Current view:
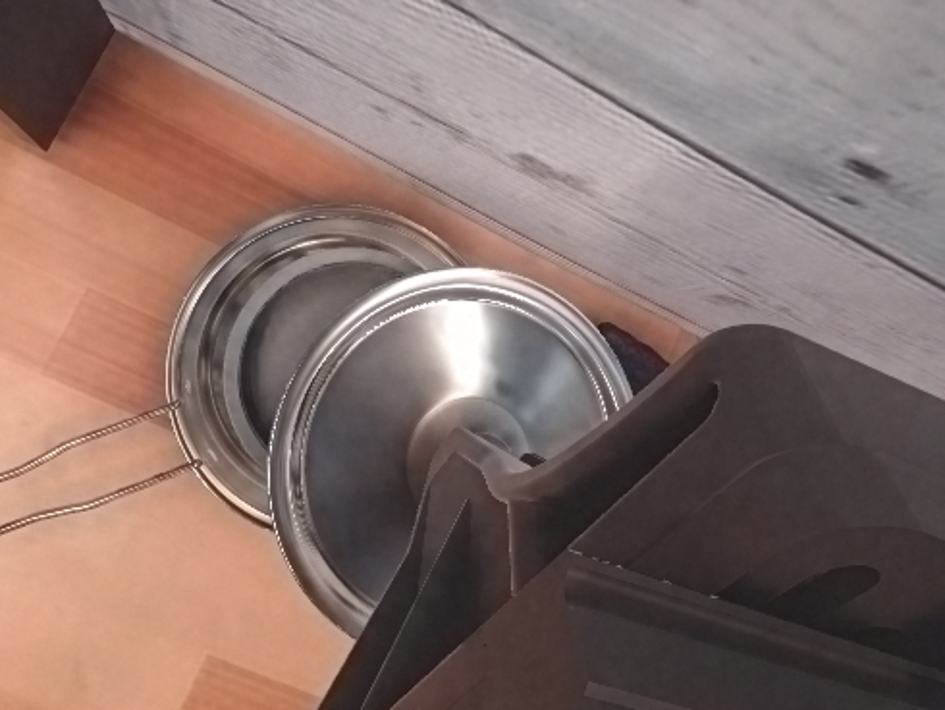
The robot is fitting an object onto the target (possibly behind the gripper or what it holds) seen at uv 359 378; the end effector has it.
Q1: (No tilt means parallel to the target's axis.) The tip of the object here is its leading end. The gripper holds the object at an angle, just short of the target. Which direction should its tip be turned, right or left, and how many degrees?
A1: Right, 4 degrees
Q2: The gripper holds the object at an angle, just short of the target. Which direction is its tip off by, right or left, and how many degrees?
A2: Left, 4 degrees
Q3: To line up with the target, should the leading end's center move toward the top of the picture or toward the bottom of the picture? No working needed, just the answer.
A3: Up
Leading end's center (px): (464, 459)
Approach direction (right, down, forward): [-0.20, 0.04, 0.98]
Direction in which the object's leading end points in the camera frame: [-0.26, 0.04, 0.96]
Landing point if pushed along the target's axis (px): (456, 453)
